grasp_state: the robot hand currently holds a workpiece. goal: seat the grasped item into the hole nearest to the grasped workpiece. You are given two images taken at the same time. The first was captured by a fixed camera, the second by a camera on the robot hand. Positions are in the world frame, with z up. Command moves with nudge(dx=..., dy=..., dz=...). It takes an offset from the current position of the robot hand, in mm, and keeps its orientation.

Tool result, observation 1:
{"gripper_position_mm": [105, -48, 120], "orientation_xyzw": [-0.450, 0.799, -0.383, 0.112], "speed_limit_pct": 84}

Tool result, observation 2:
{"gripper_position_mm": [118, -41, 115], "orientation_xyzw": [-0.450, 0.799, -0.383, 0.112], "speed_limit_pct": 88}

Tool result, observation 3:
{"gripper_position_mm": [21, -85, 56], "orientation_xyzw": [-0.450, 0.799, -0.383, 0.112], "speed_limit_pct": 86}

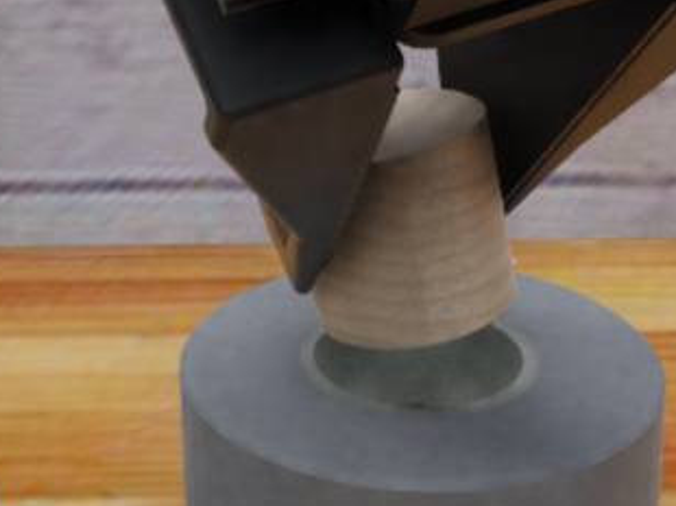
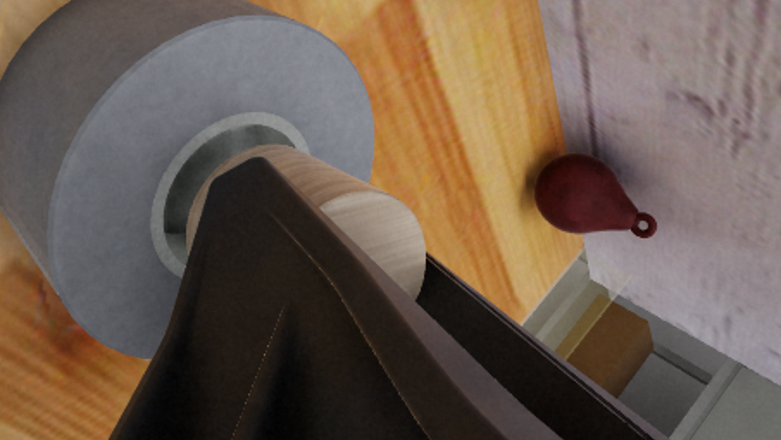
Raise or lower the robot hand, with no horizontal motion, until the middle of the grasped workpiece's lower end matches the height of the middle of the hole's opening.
nudge(dx=0, dy=0, dz=-9)

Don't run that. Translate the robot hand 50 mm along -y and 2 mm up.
nudge(dx=0, dy=-50, dz=2)
